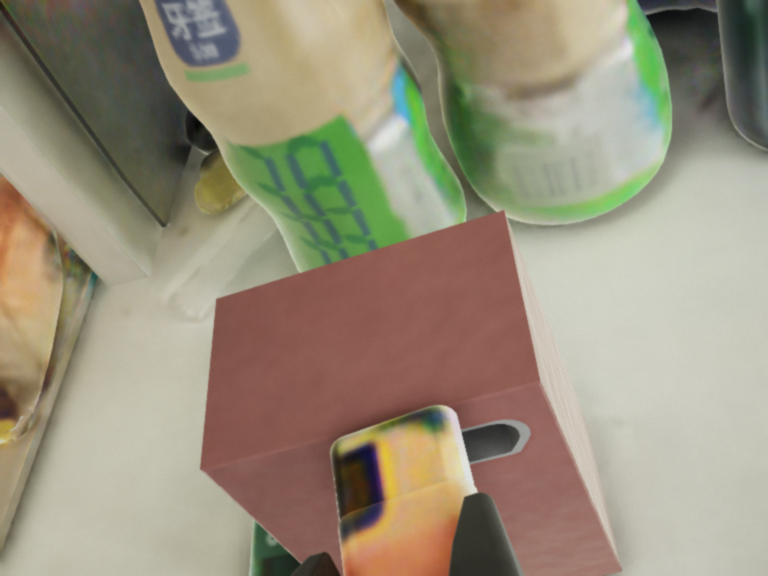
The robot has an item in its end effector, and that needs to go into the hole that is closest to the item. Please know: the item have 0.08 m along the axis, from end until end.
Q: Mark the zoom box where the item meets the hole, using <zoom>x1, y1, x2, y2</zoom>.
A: <zoom>190, 136, 630, 576</zoom>
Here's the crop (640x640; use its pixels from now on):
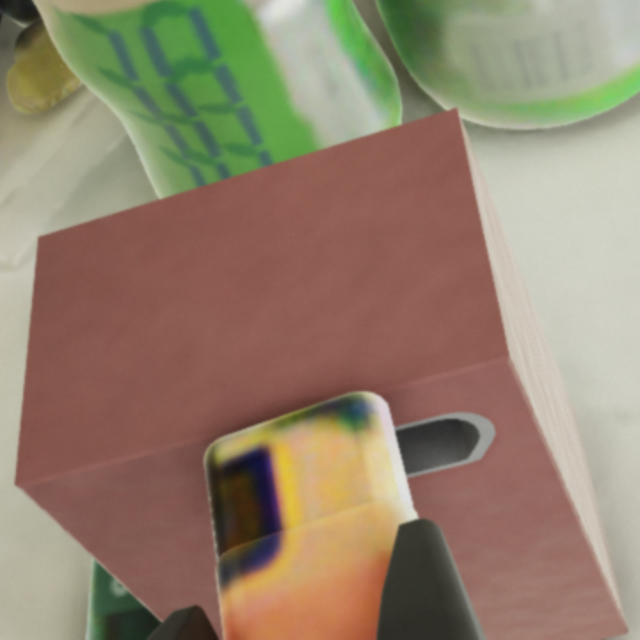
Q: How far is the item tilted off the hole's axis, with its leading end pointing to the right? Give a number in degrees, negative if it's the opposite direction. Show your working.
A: Leading end at (296, 431)
20 mm back along its center line: (326, 590)
If it were straight, that would be at (308, 594)
The difference has a component of 18.1 px to the right
At about 9.57 px/mm, that's 18.1 / 9.57 = 1.9 mm
Its rear end leans asin(1.9 / 20) = 5° that way, so its leading end points to the left
=> -5
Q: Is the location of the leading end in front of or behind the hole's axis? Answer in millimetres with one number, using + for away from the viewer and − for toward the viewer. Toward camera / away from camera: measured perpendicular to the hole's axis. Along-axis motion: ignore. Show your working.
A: Leading end at (296, 431), hole at (388, 456)
Gap along the axis ≈ 2.9 mm
Pushed straight in, it lands at (295, 410)
Its miss has a component of 54.6 px toward the viewer
Scale that way ≈ 4.57 px/mm
Offset = 54.6 / 4.57 = 11.9 mm
=> -11.9
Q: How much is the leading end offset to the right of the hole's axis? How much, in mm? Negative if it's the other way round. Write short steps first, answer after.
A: Leading end at (296, 431), hole at (388, 456)
Gap along the axis ≈ 2.9 mm
Pushed straight in, it lands at (295, 410)
Its miss has a component of 87.7 px to the left
Scale that way ≈ 8.37 px/mm
Offset = 87.7 / 8.37 = 10.5 mm
=> -10.5
